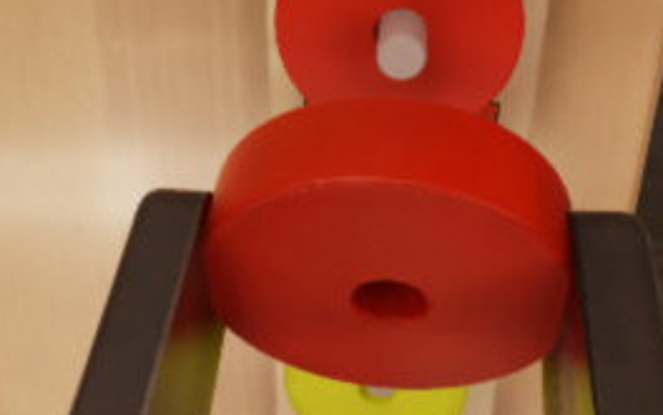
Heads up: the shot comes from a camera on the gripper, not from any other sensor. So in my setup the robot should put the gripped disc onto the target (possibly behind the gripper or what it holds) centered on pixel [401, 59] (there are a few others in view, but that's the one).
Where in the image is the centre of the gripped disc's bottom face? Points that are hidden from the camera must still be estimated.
(389, 216)
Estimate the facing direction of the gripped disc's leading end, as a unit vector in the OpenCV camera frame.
[0.13, -0.70, 0.70]
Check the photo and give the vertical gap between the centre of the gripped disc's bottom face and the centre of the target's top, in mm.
32.1 mm
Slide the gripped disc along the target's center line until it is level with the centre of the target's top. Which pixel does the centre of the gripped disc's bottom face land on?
(397, 85)
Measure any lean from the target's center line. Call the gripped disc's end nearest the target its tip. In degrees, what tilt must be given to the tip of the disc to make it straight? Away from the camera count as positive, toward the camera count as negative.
+19°
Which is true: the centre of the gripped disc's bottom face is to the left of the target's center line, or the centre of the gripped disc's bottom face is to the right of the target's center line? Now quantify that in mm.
Left, 0.2 mm
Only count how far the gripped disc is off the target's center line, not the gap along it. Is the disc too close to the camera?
No.
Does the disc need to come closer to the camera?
Yes.
